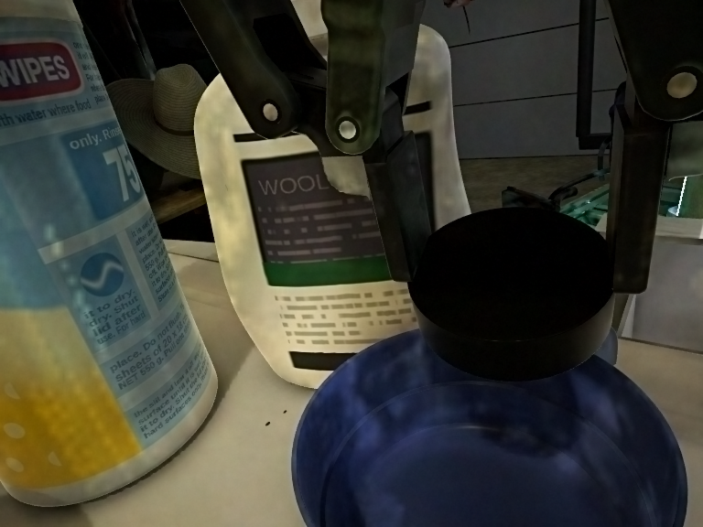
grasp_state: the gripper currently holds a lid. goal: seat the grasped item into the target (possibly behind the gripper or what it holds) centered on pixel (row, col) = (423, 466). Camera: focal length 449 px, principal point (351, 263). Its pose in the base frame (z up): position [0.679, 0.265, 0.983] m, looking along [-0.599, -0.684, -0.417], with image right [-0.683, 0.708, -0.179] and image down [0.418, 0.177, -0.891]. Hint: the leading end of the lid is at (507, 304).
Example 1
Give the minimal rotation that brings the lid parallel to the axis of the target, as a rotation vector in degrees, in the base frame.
[5, -14, 0]

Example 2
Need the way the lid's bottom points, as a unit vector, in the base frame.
[-0.25, -0.09, -0.96]

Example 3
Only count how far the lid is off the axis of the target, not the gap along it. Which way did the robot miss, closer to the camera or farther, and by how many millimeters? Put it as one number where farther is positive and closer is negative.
+7.2 mm

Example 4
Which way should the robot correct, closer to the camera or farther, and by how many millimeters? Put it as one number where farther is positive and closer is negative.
-7.2 mm

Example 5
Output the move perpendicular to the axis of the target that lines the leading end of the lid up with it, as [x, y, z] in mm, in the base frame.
[13.1, -7.6, 0.0]

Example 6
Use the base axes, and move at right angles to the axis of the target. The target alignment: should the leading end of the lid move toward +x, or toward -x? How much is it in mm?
+x, 13.1 mm

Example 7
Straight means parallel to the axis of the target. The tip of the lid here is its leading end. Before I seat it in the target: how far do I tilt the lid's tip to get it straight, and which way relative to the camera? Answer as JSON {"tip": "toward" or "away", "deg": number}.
{"tip": "toward", "deg": 15}

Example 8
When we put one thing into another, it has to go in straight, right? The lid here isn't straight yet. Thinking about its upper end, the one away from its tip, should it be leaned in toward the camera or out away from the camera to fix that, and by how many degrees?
Out away from the camera, 15 degrees.

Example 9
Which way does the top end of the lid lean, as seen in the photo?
Left

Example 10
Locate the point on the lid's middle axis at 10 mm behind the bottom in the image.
(505, 277)

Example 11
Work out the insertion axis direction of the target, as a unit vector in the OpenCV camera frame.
[0.18, 0.89, 0.42]

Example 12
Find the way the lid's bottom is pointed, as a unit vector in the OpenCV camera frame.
[0.27, 0.74, 0.61]

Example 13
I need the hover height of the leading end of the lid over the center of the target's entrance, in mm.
36.3 mm

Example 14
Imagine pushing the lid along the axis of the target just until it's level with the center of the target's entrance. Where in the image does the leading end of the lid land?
(511, 406)

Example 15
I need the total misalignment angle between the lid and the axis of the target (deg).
15 deg
